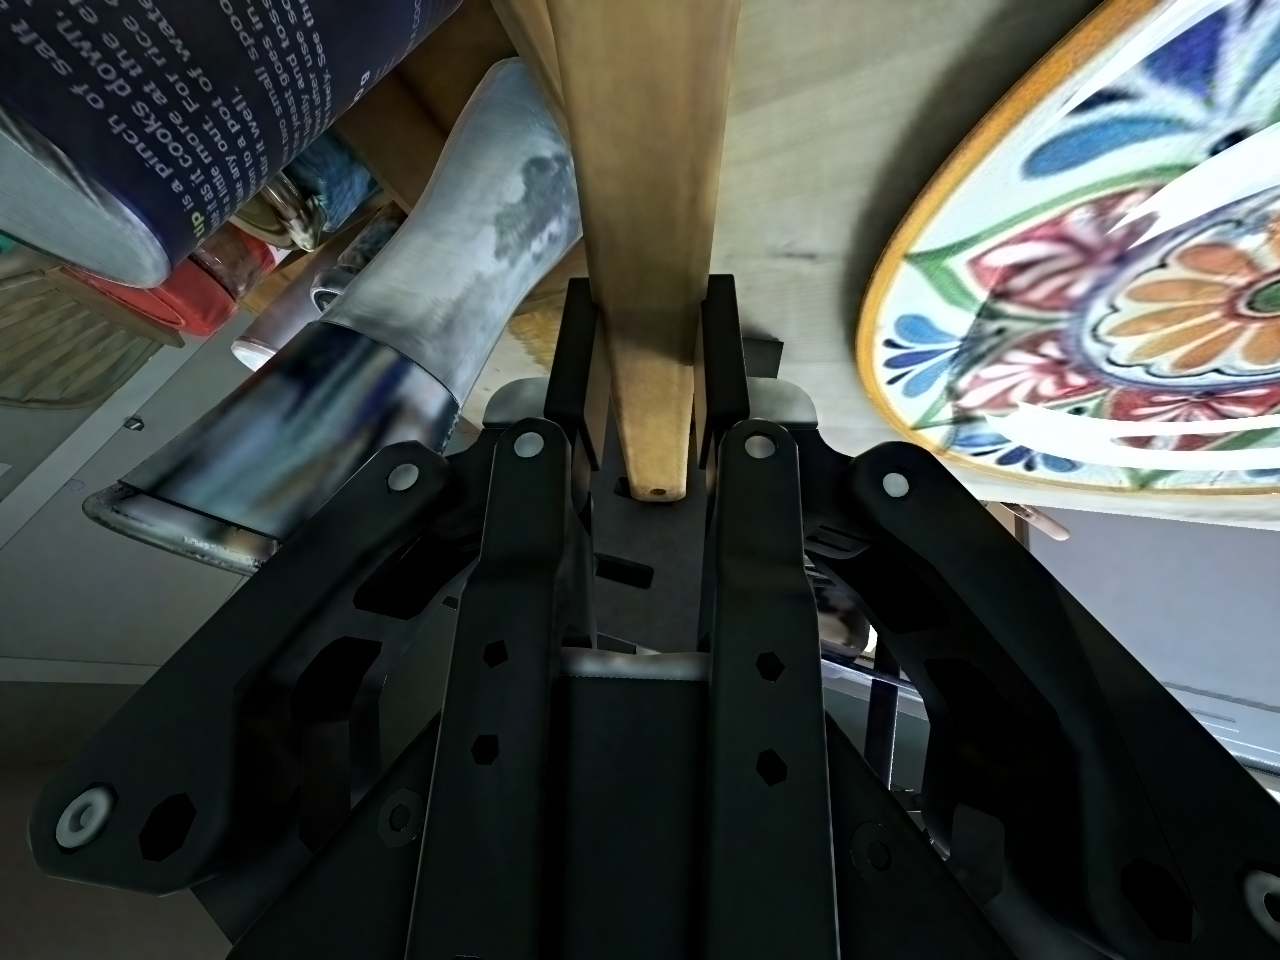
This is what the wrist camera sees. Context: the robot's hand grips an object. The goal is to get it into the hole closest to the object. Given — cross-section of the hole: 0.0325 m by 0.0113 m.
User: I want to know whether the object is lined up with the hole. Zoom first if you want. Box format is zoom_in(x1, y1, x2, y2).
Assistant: zoom_in(540, 370, 740, 570)
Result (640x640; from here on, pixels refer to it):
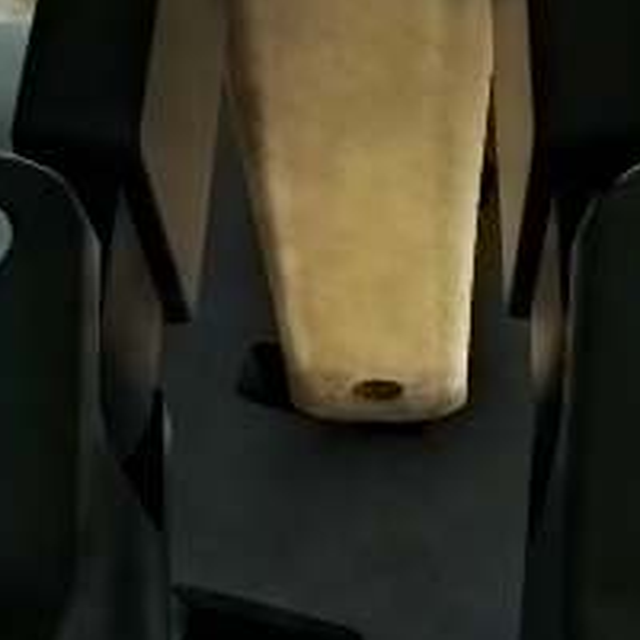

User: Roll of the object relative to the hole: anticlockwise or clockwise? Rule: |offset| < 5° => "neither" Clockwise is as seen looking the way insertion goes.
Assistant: anticlockwise

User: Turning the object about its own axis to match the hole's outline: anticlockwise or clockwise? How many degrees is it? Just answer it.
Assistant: 16° clockwise

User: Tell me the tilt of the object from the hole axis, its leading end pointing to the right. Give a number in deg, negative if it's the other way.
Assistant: -4

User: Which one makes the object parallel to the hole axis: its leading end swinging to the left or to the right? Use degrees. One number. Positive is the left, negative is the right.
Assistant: -4

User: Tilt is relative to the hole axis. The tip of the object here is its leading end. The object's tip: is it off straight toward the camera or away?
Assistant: Away, by 5°.

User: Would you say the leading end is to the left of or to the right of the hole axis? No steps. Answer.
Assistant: right

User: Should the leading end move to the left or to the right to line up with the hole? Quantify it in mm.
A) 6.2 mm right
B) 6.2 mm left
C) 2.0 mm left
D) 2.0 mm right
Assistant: B

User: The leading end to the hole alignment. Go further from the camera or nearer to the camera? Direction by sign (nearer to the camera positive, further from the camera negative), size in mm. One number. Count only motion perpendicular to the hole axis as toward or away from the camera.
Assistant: -6.1

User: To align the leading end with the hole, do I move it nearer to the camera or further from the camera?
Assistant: further
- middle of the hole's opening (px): (334, 388)
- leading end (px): (379, 405)
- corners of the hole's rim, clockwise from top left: (252, 337), (439, 377), (421, 441), (231, 397)
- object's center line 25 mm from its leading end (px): (377, 347)
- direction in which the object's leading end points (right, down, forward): [0.05, 0.37, 0.93]
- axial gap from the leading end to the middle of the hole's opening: 2.2 mm
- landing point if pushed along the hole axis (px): (380, 410)
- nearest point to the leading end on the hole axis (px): (332, 382)
